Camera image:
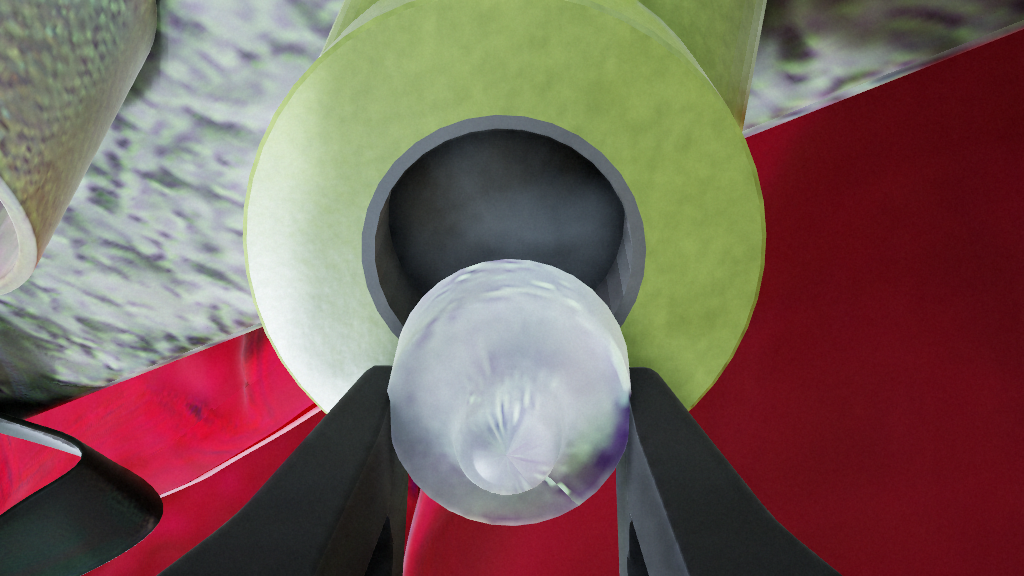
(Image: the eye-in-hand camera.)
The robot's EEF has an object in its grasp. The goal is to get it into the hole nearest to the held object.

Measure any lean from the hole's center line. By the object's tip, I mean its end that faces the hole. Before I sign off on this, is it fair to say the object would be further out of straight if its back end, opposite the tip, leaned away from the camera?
No

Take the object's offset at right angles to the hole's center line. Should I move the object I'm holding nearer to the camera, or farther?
I should move it nearer.

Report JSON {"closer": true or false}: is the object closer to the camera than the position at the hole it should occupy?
{"closer": false}

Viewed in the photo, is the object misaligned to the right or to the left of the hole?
Right
